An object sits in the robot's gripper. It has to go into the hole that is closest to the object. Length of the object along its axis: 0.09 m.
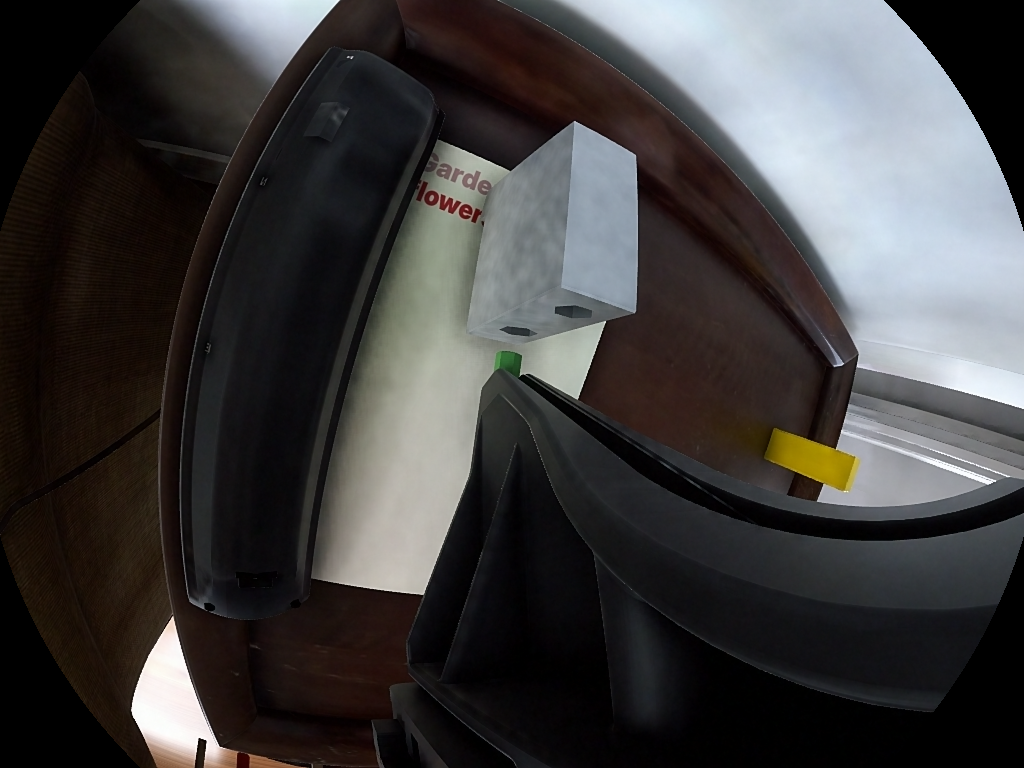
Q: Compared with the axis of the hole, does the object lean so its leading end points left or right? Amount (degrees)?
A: 0°
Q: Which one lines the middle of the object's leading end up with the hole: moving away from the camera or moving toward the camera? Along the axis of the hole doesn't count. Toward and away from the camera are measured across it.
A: Toward
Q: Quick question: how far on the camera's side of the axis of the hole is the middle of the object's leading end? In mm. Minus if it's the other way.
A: -3.6
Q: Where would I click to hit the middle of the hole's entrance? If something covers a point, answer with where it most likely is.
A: (518, 331)
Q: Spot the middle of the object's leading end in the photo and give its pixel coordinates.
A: (509, 353)
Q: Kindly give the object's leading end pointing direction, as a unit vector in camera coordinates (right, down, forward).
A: [0.13, -0.98, 0.12]
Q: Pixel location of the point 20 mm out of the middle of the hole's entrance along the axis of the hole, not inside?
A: (509, 399)
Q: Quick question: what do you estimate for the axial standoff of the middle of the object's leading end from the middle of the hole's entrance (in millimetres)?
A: 6.1
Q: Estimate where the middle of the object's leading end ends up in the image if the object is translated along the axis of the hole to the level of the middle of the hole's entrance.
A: (511, 333)
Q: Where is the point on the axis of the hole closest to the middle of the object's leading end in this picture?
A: (516, 352)
